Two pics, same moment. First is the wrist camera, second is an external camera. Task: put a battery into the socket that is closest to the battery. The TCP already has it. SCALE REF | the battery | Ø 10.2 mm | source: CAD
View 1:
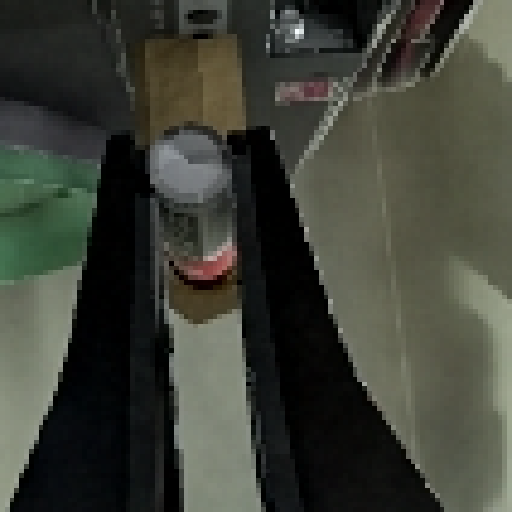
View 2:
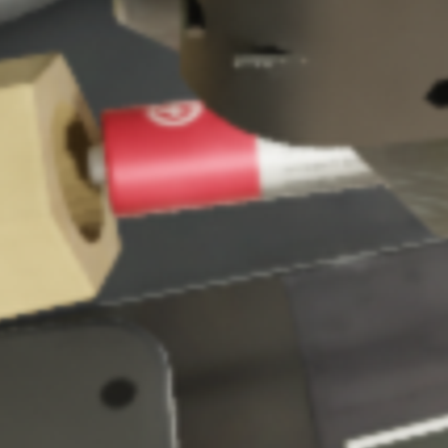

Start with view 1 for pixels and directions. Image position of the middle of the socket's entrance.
(206, 252)
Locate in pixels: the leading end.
(202, 250)
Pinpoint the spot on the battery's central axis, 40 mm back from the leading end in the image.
(191, 174)
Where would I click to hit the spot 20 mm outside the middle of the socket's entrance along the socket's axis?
(208, 252)
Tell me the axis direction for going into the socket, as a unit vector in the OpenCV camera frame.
[-0.08, 0.01, 1.00]
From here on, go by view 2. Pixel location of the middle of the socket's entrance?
(78, 171)
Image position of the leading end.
(89, 166)
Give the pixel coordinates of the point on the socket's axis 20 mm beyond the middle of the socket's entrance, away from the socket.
(309, 125)
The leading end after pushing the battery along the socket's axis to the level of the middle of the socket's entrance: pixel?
(79, 168)
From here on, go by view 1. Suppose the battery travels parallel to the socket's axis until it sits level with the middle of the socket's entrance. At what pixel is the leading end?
(202, 250)
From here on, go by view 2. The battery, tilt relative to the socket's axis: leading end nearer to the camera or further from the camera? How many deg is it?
nearer, 12°
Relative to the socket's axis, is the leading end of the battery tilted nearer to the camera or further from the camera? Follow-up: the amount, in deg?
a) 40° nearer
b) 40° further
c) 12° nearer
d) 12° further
c
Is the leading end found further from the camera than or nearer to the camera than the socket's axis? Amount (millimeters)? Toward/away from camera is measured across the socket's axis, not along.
further, 0.6 mm
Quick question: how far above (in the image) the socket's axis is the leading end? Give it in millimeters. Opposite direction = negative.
0.3
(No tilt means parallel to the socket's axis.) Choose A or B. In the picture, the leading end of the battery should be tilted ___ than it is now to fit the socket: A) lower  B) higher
A
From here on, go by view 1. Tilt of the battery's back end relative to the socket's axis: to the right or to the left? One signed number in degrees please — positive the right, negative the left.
-3
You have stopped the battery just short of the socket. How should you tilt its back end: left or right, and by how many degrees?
Right, 3°
